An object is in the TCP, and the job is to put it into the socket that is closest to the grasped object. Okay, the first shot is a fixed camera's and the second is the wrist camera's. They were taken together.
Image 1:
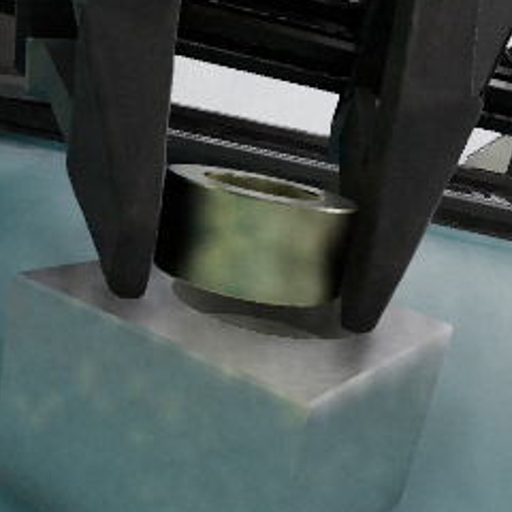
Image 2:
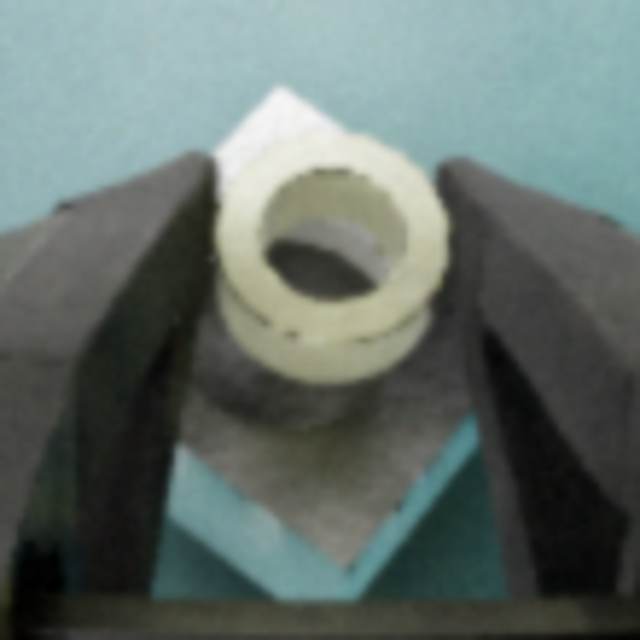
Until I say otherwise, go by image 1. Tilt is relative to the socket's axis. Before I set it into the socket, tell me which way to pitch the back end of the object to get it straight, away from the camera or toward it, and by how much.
Toward the camera by 2°
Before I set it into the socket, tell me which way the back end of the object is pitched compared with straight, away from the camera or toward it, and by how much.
Away from the camera by 2°
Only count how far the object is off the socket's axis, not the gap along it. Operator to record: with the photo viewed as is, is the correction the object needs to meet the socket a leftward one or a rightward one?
Rightward
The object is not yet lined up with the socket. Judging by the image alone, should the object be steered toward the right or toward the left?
Toward the right
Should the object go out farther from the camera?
Yes
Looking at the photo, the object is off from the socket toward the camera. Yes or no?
Yes
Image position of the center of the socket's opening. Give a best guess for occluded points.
(269, 301)
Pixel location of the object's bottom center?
(245, 275)
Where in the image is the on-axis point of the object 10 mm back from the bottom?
(260, 201)
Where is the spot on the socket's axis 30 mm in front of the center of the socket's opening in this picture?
(317, 76)
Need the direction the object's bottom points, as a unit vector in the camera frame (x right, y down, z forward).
[-0.20, 0.93, 0.30]
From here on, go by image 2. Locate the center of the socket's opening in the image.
(286, 317)
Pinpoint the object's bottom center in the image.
(326, 279)
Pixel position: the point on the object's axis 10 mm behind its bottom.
(332, 241)
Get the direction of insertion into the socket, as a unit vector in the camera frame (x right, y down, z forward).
[-0.05, 0.57, 0.82]
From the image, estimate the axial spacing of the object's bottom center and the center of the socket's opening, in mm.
3.9 mm
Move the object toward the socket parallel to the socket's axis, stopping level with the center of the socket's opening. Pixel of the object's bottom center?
(324, 294)
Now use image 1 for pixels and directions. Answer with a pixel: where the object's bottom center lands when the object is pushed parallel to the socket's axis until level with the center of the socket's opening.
(240, 303)
